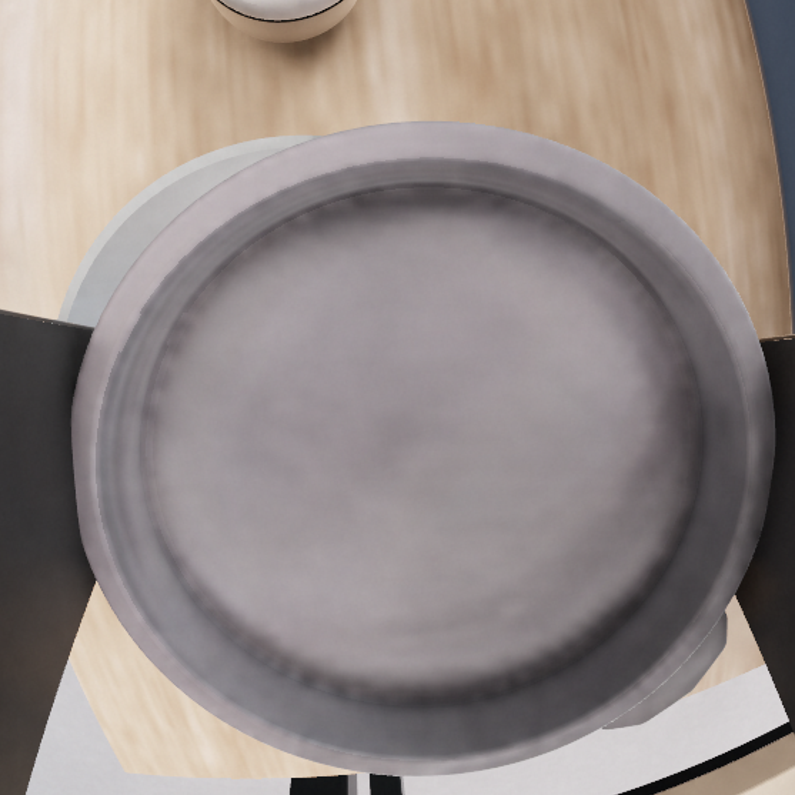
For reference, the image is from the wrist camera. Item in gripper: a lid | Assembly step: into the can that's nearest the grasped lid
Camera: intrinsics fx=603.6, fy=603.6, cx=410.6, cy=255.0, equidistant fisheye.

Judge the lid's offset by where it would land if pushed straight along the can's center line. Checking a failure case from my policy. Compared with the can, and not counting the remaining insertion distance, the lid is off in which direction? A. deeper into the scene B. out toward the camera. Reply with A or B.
A
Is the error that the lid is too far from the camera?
Yes
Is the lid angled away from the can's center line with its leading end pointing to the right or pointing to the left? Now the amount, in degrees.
right, 3.1°
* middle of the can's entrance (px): (304, 421)
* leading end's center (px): (426, 478)
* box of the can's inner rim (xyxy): [58, 148, 565, 640]
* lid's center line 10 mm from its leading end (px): (432, 520)
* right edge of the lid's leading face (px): (696, 461)
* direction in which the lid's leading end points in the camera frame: [-0.03, -0.01, 1.00]
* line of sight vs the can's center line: 17.1°
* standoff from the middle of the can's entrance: 8.1 mm
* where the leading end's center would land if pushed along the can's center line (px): (419, 452)
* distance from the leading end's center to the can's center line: 13.4 mm
